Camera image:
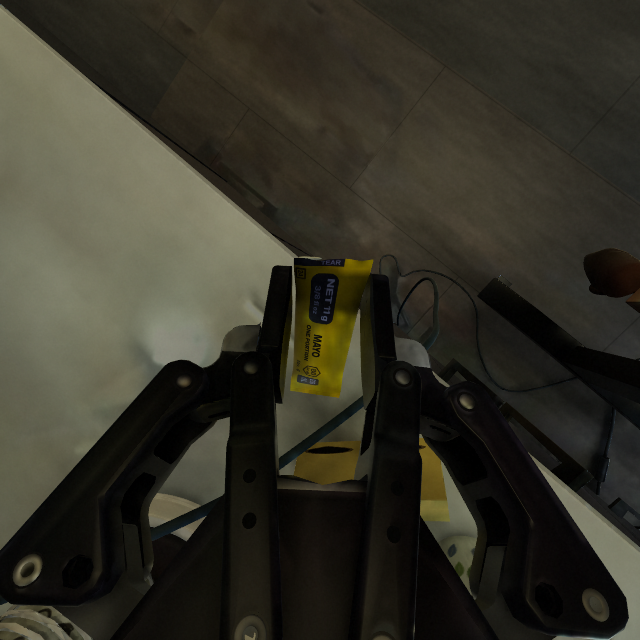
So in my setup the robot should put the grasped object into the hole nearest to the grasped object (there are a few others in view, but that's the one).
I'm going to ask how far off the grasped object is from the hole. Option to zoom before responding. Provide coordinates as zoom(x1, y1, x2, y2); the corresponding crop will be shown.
zoom(190, 280, 460, 550)
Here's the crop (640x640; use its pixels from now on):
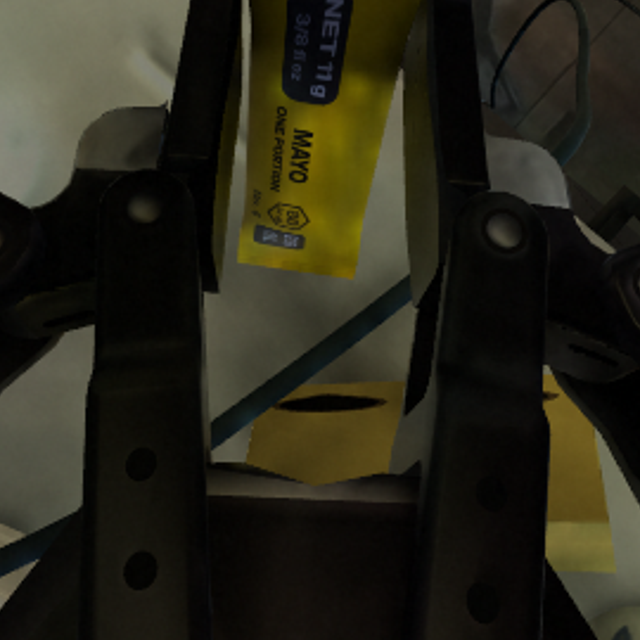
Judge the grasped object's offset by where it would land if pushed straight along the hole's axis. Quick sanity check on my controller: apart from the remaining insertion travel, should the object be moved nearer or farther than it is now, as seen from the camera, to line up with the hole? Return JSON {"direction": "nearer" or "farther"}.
{"direction": "farther"}
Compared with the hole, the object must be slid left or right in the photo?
Left
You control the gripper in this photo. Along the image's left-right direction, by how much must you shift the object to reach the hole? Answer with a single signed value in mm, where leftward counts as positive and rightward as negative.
+6 mm
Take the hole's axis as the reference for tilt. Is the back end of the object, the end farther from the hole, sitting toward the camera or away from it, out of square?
Toward the camera
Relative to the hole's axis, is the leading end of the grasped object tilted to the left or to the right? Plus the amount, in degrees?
left, 15°
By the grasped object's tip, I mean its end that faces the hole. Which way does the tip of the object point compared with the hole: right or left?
Left
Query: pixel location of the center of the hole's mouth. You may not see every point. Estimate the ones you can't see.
[328, 403]
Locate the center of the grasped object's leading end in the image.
[295, 270]
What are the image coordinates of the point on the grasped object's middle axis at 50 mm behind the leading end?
[313, 145]
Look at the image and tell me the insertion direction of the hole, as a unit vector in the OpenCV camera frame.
[0.28, 0.79, 0.55]
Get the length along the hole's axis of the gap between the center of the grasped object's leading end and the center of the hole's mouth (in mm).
57 mm
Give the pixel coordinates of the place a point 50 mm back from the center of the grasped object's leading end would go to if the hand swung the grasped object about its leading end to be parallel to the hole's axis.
[229, 115]
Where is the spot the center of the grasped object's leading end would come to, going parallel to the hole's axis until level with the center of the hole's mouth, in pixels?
[351, 401]
